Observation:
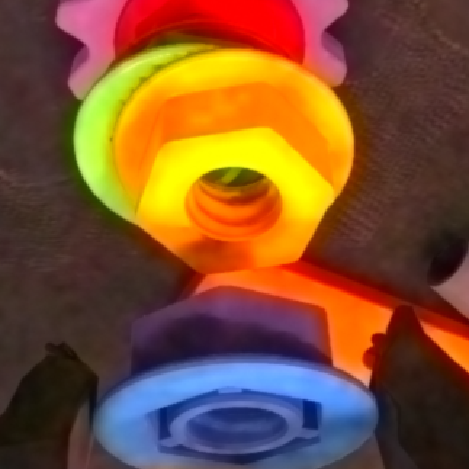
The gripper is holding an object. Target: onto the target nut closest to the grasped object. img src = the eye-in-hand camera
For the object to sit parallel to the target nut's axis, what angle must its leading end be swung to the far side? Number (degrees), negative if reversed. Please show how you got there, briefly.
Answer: If it were straight, the object would be seen about 49° from end-on
It's seen about 61° from end-on
Its tail end leans 61 - 49 = 12° to the far side, so its leading end points to the near side
Answer: 12
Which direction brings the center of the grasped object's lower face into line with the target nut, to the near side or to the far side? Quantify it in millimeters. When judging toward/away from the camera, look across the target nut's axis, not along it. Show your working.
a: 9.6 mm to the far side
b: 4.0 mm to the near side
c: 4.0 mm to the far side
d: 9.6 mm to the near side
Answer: Leading end at (232, 341), target nut at (233, 206)
Gap along the axis ≈ 15.3 mm
Pushed straight on, it lands at (232, 258)
Its miss has a component of 52.5 px to the far side
Scale that way ≈ 5.45 px/mm
Offset = 52.5 / 5.45 = 9.6 mm
Answer: d
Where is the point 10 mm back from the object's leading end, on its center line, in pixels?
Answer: (235, 413)
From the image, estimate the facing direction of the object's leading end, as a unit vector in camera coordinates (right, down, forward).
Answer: [-0.03, -0.85, 0.52]
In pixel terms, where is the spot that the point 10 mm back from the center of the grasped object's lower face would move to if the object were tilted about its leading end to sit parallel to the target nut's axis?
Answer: (232, 405)
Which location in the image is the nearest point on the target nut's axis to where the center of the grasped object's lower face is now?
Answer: (233, 289)
